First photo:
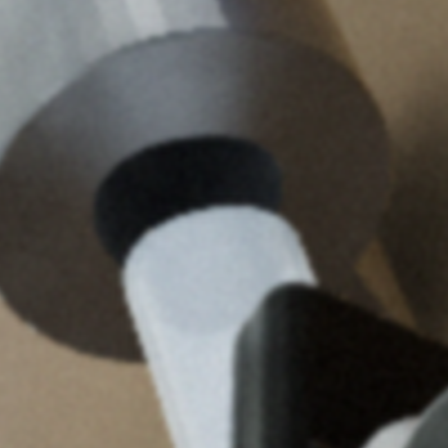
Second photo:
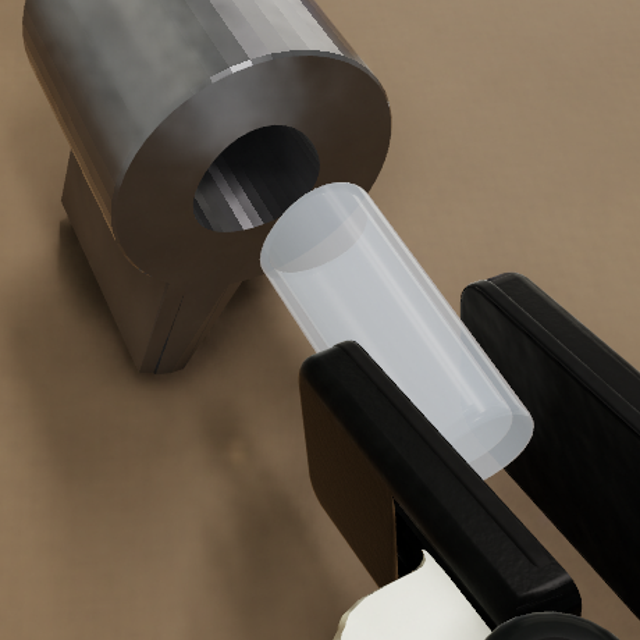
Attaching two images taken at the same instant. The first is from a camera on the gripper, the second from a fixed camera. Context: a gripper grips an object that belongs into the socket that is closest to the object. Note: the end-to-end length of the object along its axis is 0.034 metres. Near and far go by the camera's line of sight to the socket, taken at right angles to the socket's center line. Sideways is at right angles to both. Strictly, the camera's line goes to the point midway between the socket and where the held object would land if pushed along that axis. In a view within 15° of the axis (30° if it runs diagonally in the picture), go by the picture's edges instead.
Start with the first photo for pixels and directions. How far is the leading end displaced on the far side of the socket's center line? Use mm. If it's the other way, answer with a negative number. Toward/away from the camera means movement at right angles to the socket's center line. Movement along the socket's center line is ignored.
-3.1
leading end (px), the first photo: x=211, y=274
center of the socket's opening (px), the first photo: x=188, y=210
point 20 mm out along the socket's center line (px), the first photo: x=239, y=356
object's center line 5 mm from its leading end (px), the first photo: x=225, y=311
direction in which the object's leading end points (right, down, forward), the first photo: [-0.17, -0.65, 0.74]
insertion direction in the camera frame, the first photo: [-0.18, -0.67, 0.72]
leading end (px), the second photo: x=318, y=232
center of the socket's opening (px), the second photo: x=257, y=182
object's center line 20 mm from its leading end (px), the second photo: x=403, y=355
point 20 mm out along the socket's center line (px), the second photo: x=328, y=293
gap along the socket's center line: 12.5 mm
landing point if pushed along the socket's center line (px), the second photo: x=274, y=165
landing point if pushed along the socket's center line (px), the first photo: x=180, y=185
